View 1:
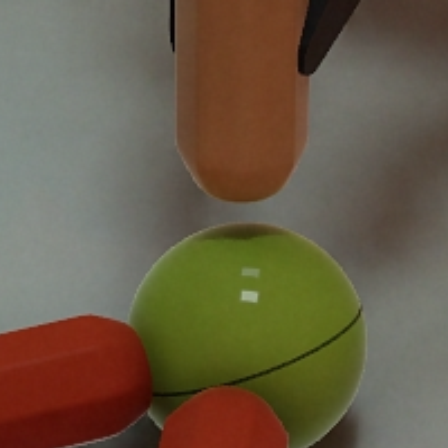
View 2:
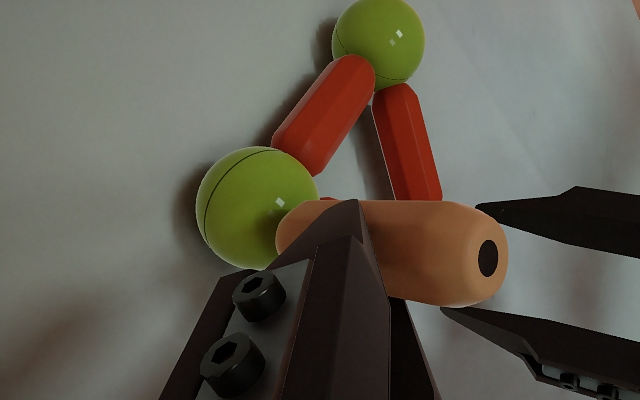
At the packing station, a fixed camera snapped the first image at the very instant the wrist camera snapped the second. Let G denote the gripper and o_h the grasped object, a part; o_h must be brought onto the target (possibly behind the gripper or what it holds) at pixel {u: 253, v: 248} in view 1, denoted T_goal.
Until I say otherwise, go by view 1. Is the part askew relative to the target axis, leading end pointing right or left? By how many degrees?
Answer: 2.9° right
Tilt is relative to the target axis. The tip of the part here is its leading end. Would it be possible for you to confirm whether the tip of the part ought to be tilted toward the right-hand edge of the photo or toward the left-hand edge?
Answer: It ought to be tilted toward the left-hand edge.
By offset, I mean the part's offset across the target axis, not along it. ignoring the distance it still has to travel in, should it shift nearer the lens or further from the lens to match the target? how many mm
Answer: nearer the lens, 10.0 mm
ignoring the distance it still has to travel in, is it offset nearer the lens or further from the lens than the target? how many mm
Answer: further from the lens, 10.0 mm
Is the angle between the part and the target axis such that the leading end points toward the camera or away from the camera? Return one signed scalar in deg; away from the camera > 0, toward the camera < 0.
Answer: -6.0
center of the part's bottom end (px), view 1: [241, 181]
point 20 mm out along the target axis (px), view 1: [261, 135]
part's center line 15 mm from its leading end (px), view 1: [242, 90]
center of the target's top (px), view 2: [297, 201]
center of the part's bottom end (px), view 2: [296, 238]
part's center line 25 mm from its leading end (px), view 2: [372, 246]
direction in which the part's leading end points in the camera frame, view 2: [-0.65, 0.00, 0.76]
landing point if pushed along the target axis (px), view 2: [286, 238]
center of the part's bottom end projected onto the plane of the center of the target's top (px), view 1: [240, 203]
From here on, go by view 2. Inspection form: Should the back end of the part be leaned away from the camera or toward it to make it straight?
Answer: The back end should be leaned 1.9° away from the camera.
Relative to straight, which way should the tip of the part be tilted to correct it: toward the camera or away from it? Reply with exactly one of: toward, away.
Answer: toward
